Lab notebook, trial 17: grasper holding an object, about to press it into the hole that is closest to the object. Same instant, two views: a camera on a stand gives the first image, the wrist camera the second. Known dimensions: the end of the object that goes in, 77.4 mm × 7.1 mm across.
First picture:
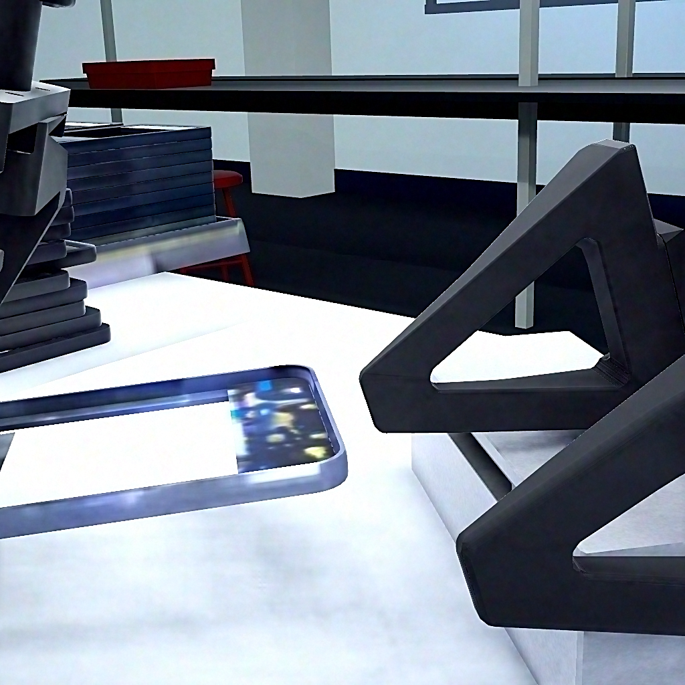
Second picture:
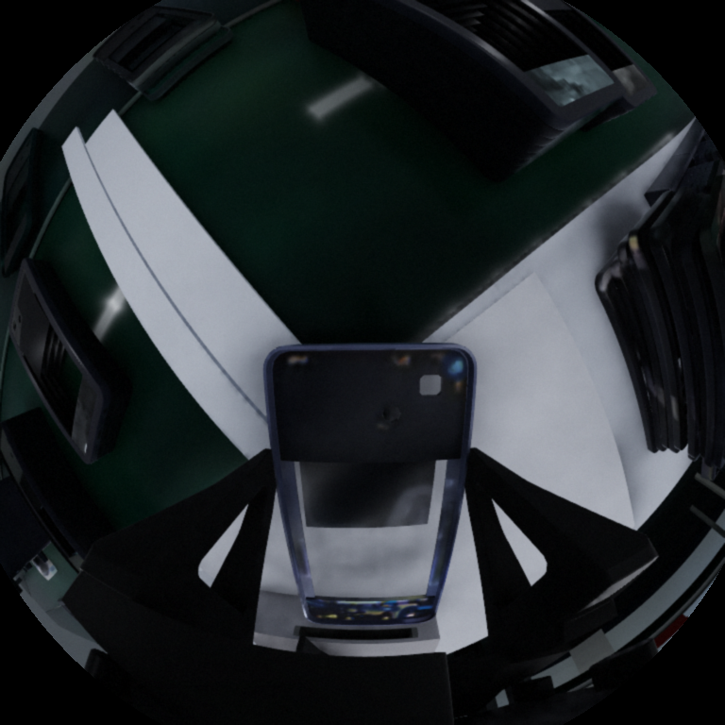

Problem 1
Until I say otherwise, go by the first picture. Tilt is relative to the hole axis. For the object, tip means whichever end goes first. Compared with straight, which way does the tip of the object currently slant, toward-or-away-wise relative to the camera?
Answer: Toward the camera
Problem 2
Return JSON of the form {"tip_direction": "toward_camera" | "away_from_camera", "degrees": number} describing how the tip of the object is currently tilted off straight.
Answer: {"tip_direction": "toward_camera", "degrees": 2}
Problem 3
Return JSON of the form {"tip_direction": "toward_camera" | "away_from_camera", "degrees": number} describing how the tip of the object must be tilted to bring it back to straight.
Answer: {"tip_direction": "away_from_camera", "degrees": 2}
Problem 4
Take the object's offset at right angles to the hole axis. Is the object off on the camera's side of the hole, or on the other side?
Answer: the other side
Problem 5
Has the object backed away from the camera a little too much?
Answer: Yes
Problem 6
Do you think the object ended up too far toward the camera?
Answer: No
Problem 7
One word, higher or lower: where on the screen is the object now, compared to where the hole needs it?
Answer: higher
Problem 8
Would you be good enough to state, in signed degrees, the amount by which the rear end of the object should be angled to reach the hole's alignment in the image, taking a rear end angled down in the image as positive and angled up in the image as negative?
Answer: -3°
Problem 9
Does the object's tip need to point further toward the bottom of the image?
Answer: Yes
